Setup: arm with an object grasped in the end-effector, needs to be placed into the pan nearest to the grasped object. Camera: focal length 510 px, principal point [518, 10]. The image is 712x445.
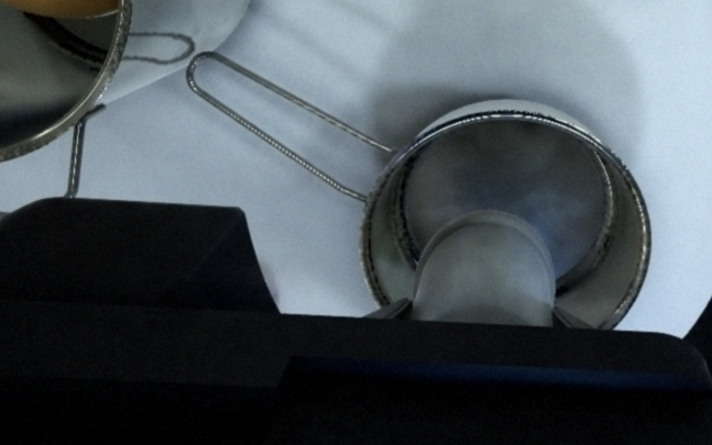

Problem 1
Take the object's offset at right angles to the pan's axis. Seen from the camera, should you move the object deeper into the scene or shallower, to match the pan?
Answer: Shallower

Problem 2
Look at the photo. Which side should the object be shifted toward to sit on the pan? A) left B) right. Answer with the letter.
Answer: B

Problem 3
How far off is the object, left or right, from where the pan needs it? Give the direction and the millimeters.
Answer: 7 mm left

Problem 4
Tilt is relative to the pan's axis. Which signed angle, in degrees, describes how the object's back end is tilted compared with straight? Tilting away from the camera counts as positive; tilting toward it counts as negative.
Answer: -13°

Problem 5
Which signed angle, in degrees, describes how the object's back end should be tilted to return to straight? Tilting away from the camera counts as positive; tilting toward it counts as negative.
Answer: +13°
